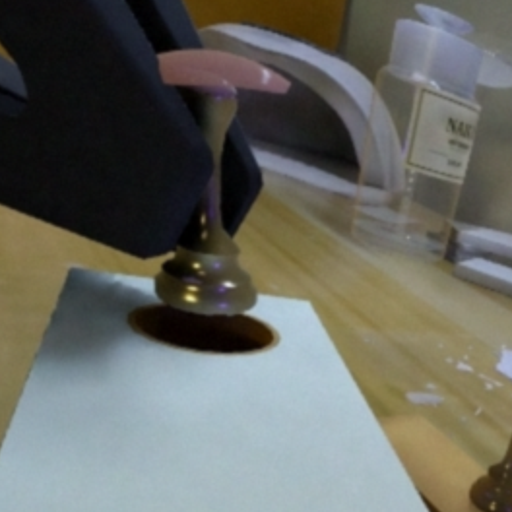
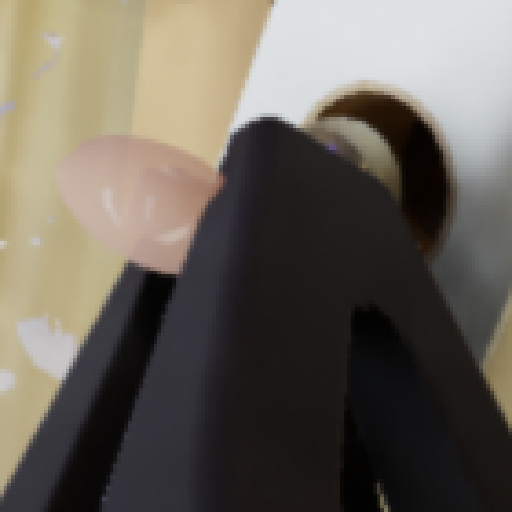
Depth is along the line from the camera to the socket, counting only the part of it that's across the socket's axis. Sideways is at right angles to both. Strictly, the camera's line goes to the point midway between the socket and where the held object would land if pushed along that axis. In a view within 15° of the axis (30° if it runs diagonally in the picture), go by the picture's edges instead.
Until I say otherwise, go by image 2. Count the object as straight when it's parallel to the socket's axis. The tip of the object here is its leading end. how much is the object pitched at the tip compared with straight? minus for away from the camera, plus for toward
-4°
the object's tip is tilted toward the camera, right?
no
